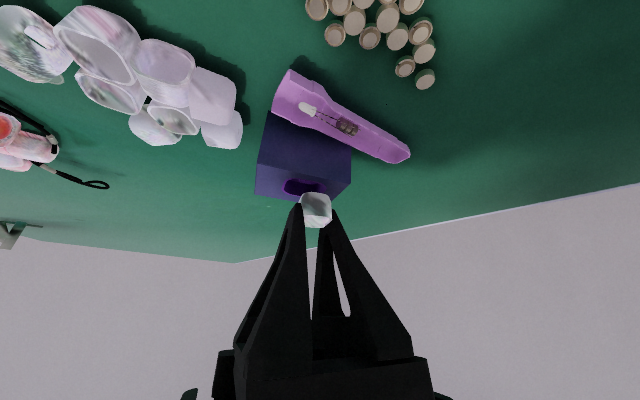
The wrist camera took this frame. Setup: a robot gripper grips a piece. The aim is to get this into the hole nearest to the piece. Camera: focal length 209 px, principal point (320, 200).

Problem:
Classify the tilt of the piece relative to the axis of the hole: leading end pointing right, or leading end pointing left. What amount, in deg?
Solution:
left, 4 deg
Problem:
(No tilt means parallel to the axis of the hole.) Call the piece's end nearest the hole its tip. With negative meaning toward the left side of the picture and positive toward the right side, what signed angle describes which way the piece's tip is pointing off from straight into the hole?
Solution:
-4°
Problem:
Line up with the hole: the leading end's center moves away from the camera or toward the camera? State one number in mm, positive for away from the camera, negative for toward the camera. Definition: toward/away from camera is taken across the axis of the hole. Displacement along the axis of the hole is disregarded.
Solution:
-6
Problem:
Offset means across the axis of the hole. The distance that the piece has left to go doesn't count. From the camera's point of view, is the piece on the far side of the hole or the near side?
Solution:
The far side
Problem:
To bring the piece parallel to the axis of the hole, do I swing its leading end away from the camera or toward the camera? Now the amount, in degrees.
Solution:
toward, 6 deg
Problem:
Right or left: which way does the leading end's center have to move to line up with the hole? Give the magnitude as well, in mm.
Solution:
left, 7 mm
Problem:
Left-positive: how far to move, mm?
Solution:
7 mm
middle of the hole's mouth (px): (303, 189)
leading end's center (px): (313, 197)
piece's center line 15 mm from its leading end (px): (313, 219)
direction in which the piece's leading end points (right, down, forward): [-0.01, -0.88, 0.47]
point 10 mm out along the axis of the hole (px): (301, 204)
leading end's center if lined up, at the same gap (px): (303, 192)
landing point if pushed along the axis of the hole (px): (314, 194)
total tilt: 8 deg
